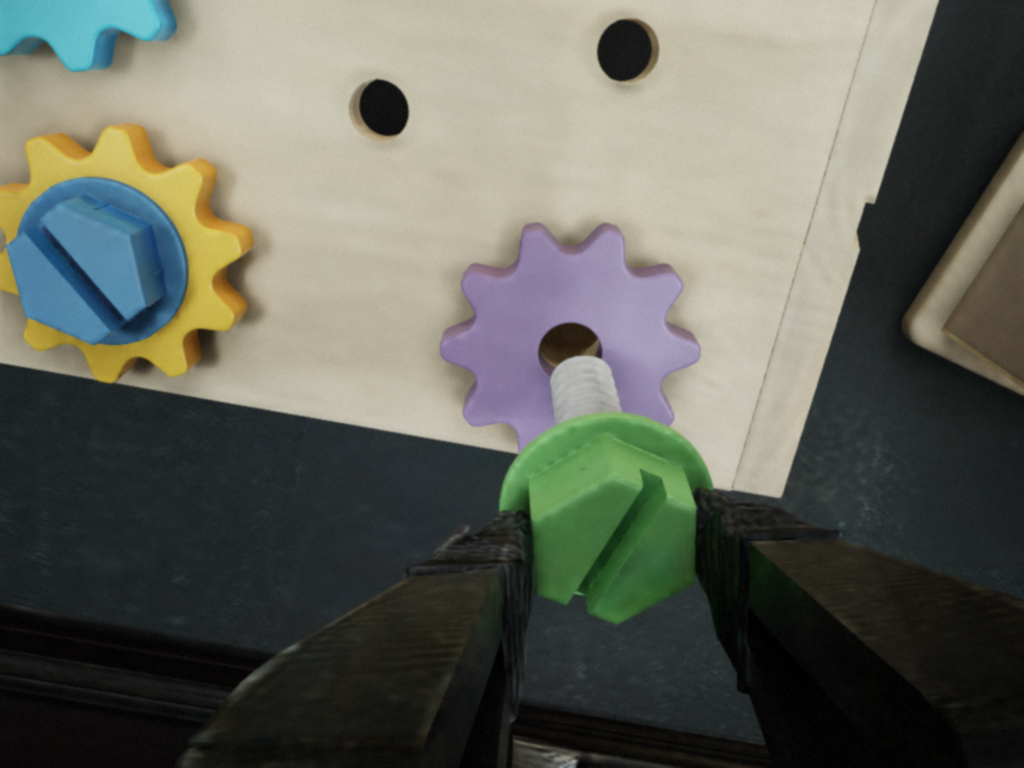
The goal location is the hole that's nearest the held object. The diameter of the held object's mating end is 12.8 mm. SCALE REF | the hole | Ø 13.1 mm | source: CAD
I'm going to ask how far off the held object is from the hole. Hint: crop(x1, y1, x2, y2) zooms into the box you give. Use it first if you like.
crop(440, 250, 680, 490)
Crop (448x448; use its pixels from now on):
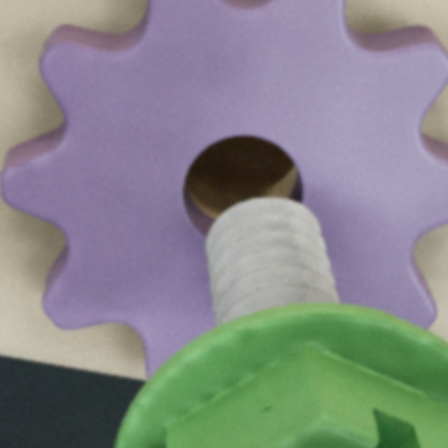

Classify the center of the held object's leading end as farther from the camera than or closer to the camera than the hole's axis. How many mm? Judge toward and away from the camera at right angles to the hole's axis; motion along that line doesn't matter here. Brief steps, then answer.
Leading end at (268, 236), hole at (242, 193)
Gap along the axis ≈ 4.1 mm
Pushed straight in, it lands at (267, 223)
Its miss has a component of 33.7 px farther from the camera
Scale that way ≈ 8.49 px/mm
Offset = 33.7 / 8.49 = 4.0 mm
Final answer: 4.0 mm farther

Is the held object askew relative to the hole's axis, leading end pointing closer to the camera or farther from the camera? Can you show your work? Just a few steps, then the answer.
If it were straight, the held object would be seen about 20° from end-on
It's seen about 27° from end-on
Its back end leans 27 - 20 = 7° farther from the camera, so its leading end points closer to the camera
Final answer: Closer

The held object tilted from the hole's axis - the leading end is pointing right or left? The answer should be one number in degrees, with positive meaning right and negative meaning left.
-1
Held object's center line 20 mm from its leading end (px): (286, 325)
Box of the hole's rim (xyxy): [183, 136, 302, 248]
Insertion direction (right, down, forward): [0.02, -0.34, 0.94]
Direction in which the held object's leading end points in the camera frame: [-0.02, -0.45, 0.89]
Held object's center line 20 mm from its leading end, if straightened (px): (279, 304)
